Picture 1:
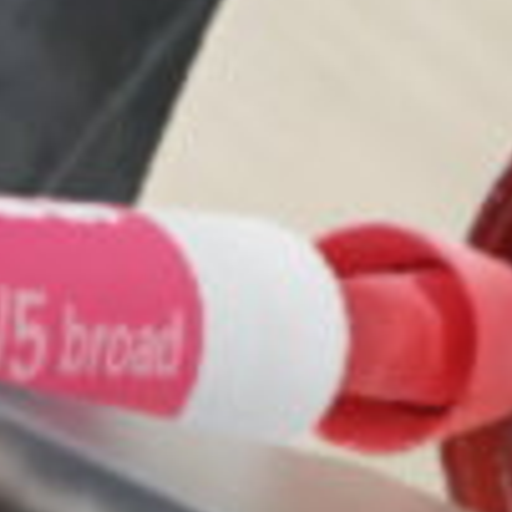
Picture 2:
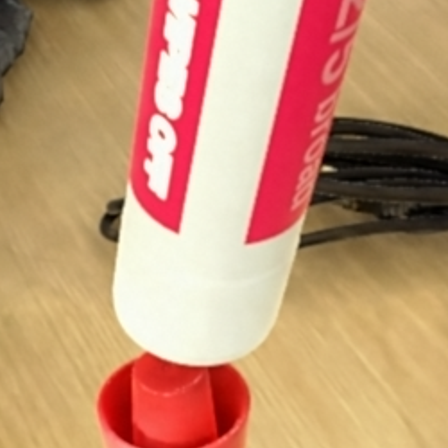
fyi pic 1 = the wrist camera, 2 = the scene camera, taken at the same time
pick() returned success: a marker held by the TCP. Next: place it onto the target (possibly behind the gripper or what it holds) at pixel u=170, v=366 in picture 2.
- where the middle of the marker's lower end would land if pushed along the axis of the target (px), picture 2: (197, 372)
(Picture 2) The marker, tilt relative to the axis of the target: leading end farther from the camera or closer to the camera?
farther
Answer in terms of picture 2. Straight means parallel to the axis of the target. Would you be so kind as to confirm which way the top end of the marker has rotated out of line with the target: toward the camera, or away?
Toward
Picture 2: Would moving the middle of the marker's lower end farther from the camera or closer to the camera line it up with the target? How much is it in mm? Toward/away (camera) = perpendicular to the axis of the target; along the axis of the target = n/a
farther, 1.4 mm
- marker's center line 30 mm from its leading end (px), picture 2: (242, 72)
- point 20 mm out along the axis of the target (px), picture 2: (159, 227)
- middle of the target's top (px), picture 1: (346, 336)
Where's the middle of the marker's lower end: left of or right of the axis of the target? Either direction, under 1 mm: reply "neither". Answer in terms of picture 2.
right
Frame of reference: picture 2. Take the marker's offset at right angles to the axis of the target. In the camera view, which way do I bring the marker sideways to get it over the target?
To the left
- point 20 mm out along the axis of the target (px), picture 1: (237, 333)
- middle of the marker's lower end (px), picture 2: (193, 305)
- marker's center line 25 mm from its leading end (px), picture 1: (34, 328)
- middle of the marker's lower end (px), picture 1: (253, 338)
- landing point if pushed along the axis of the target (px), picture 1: (306, 340)
